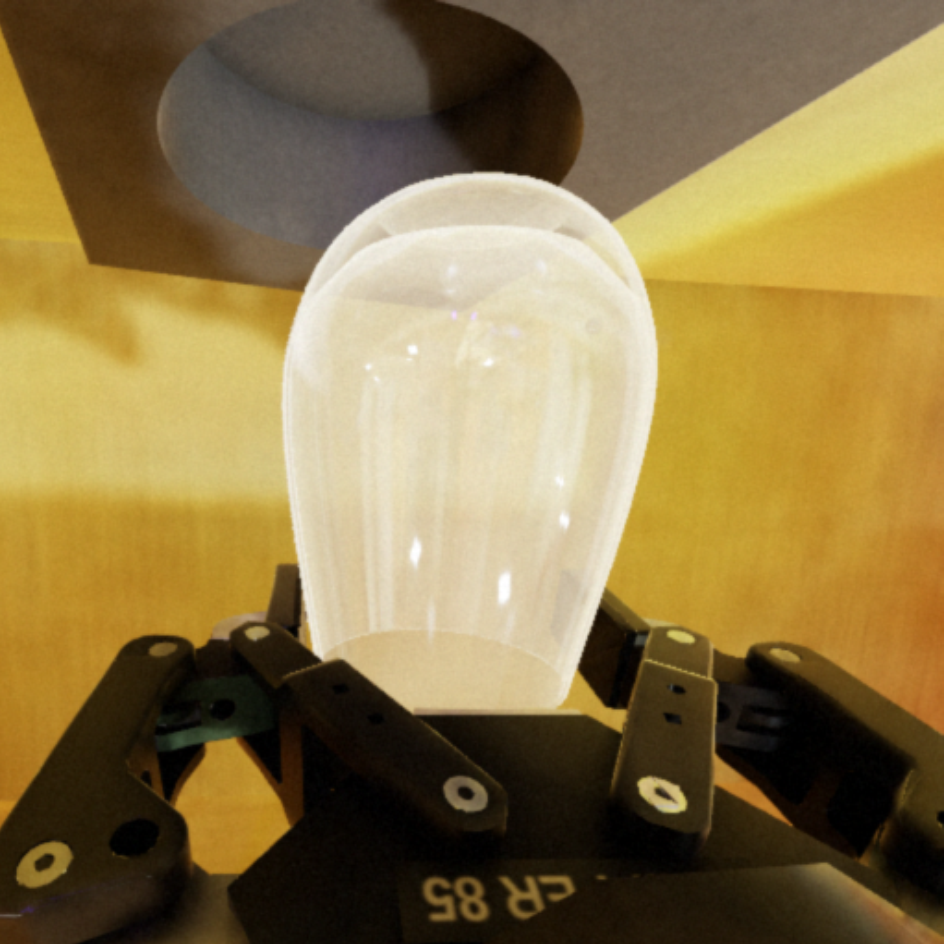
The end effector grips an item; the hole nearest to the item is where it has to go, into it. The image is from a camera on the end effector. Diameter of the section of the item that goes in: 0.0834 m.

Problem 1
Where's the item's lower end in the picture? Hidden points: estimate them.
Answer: (471, 218)
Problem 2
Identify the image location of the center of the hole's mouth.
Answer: (368, 169)
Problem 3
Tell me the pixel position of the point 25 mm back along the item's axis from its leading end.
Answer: (462, 339)
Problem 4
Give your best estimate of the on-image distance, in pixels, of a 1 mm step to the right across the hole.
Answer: 4.5
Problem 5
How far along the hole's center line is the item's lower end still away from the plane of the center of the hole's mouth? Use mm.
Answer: 11 mm
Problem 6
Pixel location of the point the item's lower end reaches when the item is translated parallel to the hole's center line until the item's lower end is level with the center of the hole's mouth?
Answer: (474, 163)
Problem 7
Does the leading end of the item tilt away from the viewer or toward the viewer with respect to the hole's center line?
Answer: Toward
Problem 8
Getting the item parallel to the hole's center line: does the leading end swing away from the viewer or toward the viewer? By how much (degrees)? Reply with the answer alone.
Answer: 4.4° away
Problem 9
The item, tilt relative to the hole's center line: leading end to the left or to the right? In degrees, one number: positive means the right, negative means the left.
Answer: 0.9
